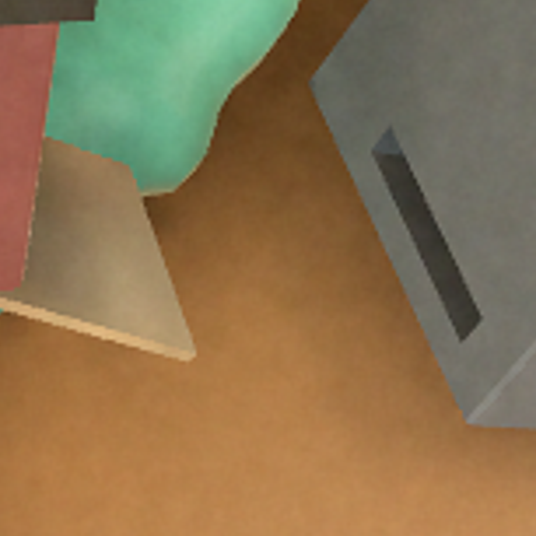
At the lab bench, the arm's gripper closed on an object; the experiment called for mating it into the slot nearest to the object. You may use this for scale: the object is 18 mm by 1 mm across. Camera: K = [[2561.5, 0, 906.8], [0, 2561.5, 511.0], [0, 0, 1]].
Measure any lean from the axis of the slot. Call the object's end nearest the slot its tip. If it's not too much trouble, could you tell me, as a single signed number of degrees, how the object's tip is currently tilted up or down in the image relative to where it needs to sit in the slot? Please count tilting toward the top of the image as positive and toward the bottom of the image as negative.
-10°

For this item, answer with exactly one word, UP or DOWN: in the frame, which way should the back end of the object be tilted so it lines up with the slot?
DOWN

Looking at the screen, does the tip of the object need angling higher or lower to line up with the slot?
Higher

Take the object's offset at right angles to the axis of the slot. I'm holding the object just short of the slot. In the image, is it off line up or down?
down

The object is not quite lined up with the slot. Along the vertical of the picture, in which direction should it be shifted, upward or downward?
Upward

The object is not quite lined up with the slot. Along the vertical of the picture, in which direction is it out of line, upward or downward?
Downward

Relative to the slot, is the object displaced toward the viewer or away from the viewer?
Away from the viewer

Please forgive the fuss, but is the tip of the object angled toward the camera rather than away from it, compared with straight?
No

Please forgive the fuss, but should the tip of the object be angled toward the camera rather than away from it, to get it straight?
Yes
